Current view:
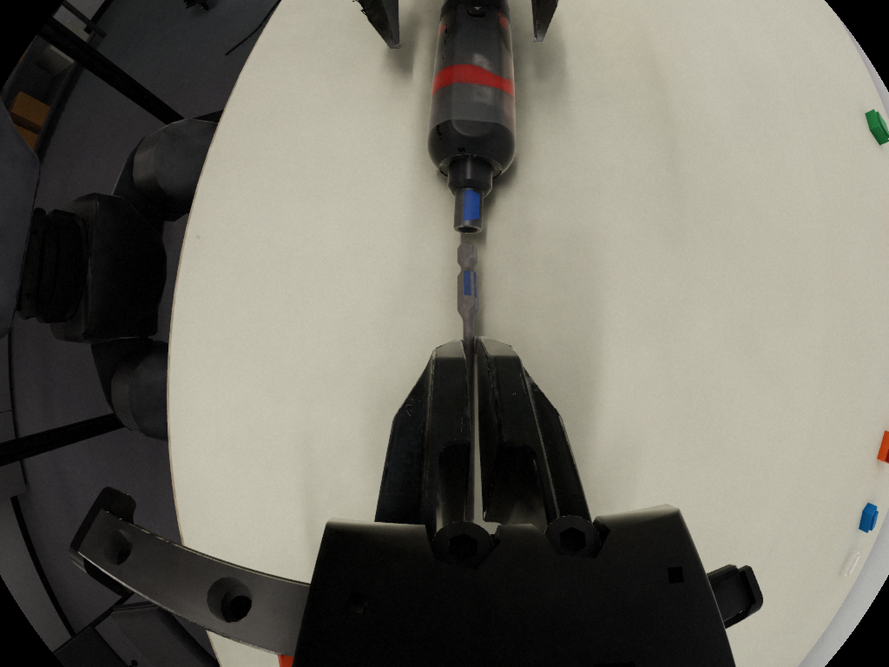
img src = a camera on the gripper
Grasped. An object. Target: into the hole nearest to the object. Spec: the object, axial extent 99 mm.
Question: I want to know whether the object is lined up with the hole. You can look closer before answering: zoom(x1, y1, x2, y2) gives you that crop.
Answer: zoom(370, 190, 510, 330)
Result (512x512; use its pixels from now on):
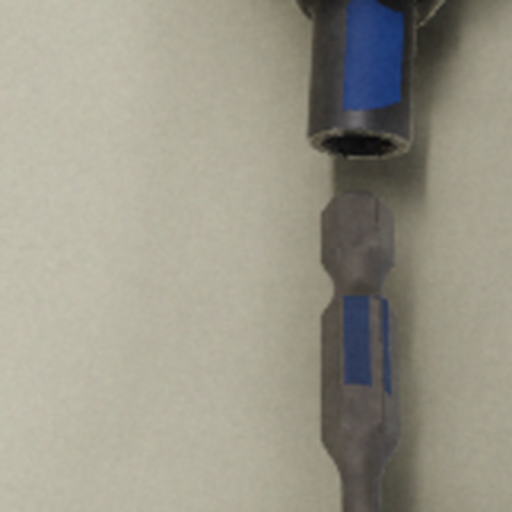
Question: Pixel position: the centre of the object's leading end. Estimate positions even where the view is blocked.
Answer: x=356, y=205
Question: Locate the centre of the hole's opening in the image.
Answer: x=359, y=145
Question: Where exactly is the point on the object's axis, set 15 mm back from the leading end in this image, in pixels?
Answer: x=359, y=338
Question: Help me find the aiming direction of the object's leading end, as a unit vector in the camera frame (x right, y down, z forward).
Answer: [0.02, -0.93, 0.37]
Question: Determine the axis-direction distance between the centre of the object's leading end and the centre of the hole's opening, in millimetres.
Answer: 6
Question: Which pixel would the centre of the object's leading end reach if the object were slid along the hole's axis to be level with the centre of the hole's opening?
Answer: x=359, y=143
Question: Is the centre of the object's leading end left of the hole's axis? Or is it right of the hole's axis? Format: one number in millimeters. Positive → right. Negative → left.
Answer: 0
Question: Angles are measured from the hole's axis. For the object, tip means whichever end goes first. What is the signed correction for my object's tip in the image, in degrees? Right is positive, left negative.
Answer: 3°
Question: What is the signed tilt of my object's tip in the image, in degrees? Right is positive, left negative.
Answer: -3°
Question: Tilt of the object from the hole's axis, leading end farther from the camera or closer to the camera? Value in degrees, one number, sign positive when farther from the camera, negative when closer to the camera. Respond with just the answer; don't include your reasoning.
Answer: 22
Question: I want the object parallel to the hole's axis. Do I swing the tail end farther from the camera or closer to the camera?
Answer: Farther
